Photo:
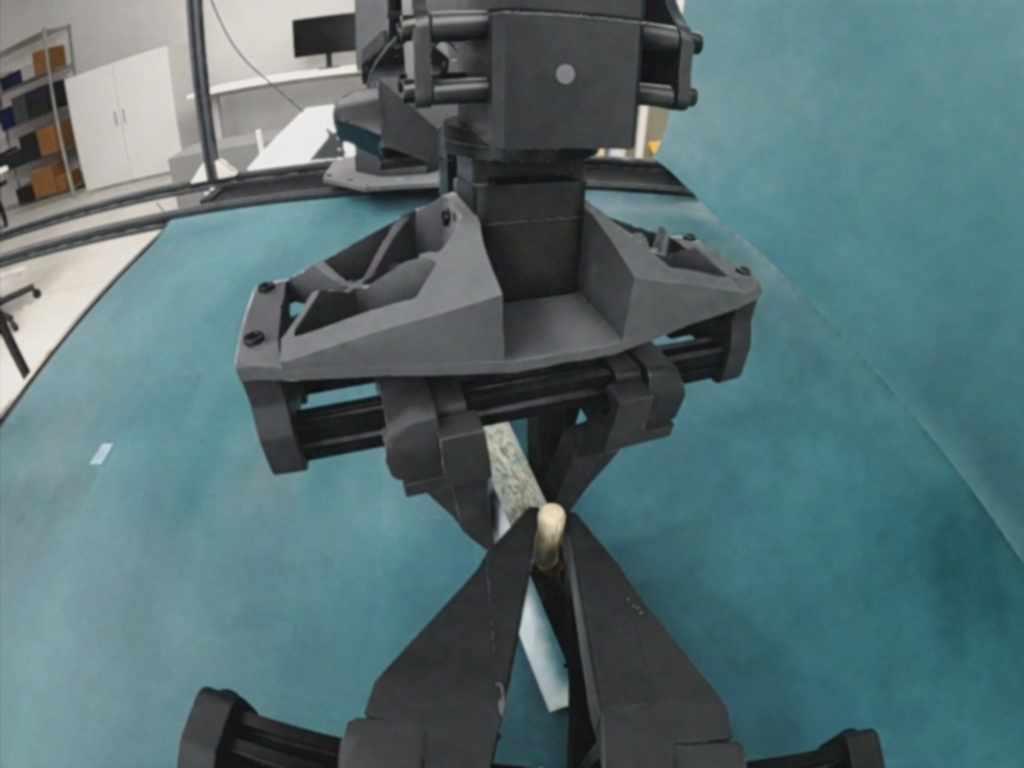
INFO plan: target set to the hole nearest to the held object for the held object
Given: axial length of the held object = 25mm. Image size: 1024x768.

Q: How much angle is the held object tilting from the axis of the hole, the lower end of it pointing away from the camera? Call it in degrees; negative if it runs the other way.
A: -5.6

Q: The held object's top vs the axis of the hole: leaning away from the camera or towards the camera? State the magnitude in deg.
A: away, 5.6°

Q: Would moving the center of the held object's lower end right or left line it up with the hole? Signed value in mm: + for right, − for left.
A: 2

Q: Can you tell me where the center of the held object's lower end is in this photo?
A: (544, 561)

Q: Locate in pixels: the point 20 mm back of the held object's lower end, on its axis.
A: (551, 521)

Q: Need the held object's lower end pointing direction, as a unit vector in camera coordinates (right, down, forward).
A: [-0.05, 0.83, 0.55]

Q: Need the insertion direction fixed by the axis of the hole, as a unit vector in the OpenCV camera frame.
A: [-0.04, 0.78, 0.63]

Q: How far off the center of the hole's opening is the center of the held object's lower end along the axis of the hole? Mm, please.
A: 1 mm

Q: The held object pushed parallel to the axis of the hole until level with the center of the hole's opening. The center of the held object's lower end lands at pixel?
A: (544, 563)

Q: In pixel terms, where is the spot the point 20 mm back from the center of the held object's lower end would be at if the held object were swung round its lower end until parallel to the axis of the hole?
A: (550, 526)
